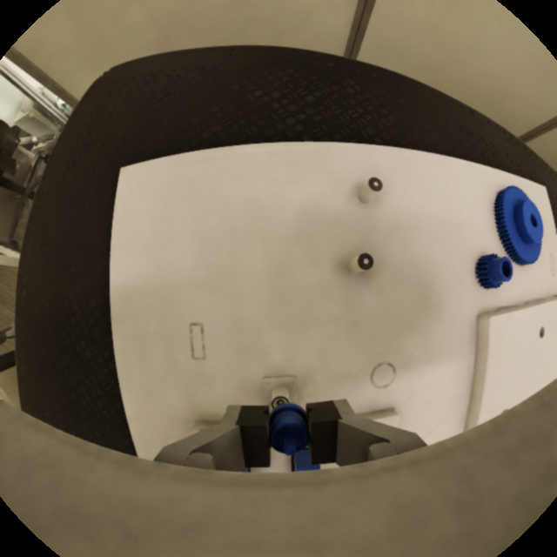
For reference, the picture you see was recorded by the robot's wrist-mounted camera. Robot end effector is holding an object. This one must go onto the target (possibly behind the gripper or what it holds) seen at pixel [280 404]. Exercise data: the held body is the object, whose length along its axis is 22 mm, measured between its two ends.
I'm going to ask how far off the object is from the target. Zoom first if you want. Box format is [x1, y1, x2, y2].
[220, 350, 340, 470]
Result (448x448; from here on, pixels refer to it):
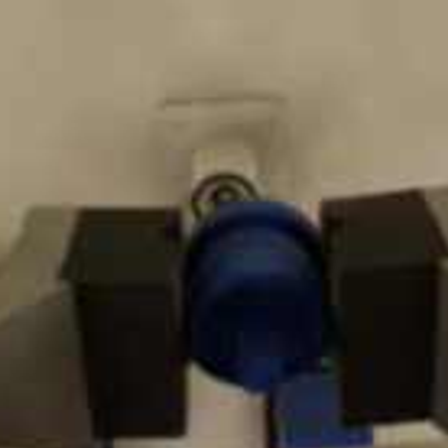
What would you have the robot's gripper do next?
Move the object 3 mm left and 3 mm to the far side. Then slide it straight on.
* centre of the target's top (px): [225, 204]
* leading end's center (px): [253, 257]
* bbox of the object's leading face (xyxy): [182, 196, 324, 313]
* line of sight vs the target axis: 26°
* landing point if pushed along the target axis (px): [248, 180]
